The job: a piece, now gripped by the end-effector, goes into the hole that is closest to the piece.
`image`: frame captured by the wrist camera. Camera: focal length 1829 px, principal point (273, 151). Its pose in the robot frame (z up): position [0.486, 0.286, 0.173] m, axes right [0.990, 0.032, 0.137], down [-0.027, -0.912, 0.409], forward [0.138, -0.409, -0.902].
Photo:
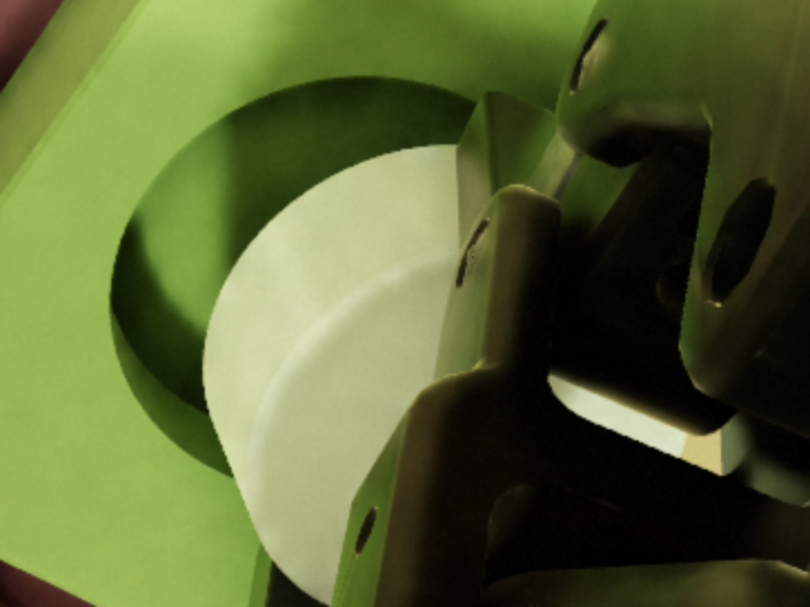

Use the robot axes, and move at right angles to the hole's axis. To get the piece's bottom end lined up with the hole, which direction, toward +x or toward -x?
-x
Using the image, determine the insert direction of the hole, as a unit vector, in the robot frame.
[0.00, 0.00, -1.00]
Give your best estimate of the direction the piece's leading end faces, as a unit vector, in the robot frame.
[-0.11, 0.05, -0.99]
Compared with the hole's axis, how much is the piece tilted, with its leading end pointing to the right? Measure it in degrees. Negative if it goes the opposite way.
-5
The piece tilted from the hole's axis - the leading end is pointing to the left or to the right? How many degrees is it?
left, 5 deg
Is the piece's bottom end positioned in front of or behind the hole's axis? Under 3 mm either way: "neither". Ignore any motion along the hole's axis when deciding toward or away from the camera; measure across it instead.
behind
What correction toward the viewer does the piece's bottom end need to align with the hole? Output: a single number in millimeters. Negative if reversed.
5.9
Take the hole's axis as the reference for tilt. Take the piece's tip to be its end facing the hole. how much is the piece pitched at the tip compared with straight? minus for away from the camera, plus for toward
+5°
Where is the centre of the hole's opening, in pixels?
(347, 296)
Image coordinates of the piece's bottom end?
(416, 339)
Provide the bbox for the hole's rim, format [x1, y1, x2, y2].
[109, 76, 576, 494]
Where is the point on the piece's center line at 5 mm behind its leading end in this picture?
(431, 366)
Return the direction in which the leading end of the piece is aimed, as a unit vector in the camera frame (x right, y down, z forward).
[-0.25, -0.44, 0.86]
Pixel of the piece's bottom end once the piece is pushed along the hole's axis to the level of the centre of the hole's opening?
(410, 324)
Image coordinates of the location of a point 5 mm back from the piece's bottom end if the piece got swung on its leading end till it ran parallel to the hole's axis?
(426, 364)
